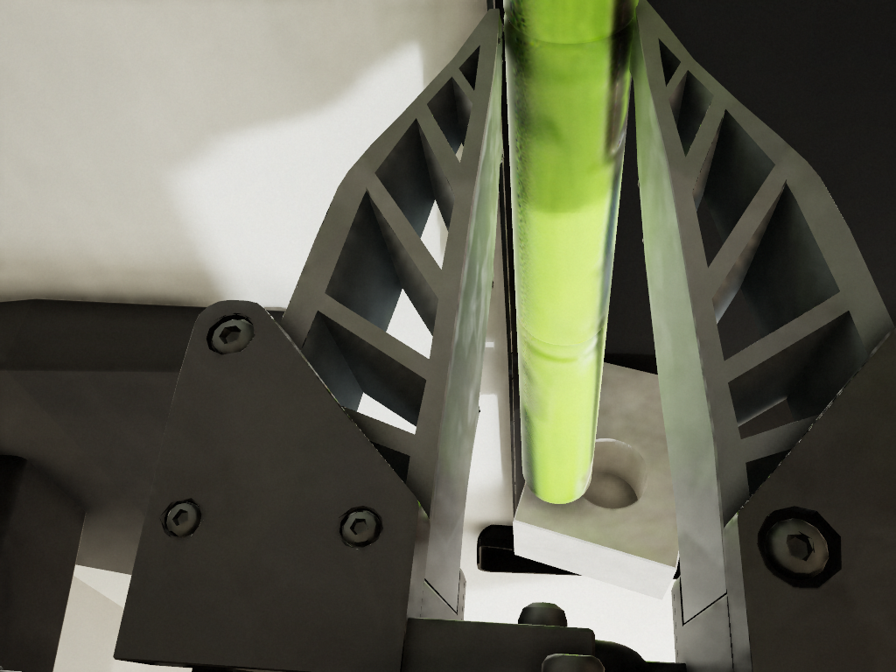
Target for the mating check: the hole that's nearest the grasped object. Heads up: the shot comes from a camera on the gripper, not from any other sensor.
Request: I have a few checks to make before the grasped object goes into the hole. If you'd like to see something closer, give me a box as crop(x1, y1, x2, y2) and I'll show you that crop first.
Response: crop(470, 250, 760, 540)
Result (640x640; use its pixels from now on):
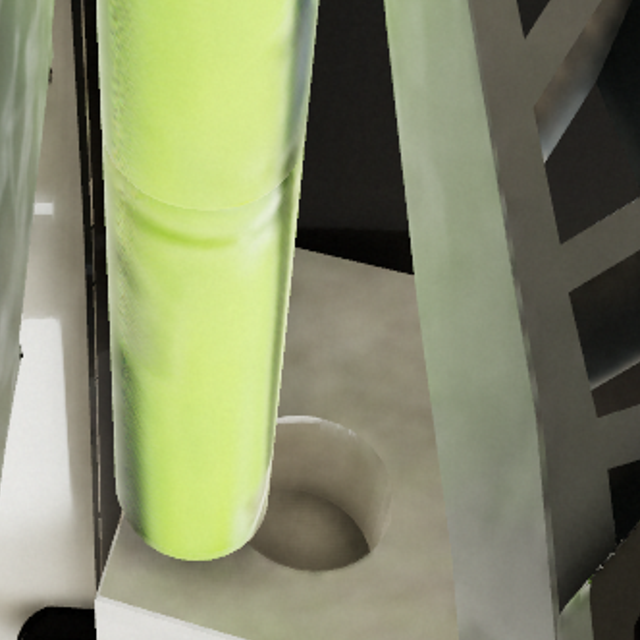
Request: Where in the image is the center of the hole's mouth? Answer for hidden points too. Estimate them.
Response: (306, 491)
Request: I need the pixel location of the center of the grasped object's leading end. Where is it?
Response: (193, 497)
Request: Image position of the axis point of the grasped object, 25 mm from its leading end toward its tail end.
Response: (197, 391)
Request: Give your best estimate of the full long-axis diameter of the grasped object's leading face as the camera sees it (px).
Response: 147
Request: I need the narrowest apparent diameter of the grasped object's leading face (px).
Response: 129
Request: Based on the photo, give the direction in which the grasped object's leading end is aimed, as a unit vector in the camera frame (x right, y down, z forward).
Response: [0.09, 0.63, 0.77]
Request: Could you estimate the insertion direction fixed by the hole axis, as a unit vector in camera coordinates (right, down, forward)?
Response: [0.09, 0.57, 0.82]
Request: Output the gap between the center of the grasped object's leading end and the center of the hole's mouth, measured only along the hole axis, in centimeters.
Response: 0.3
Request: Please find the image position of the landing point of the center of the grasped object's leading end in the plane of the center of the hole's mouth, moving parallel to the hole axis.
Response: (192, 508)
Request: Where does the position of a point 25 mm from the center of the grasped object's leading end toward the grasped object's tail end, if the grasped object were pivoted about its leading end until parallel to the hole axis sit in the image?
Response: (199, 405)
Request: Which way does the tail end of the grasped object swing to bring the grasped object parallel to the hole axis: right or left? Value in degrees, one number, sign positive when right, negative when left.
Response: 1
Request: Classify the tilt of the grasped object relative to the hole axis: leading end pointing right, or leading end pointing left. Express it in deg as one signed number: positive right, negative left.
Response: 1
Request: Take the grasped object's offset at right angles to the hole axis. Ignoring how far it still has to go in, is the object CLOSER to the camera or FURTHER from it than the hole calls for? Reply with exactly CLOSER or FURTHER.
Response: CLOSER
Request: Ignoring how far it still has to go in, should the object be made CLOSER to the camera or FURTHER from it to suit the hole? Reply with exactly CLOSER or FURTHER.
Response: FURTHER
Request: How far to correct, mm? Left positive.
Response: -14 mm
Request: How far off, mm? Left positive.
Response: 14 mm
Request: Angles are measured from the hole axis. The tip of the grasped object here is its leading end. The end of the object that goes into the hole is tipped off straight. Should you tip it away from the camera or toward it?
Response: away
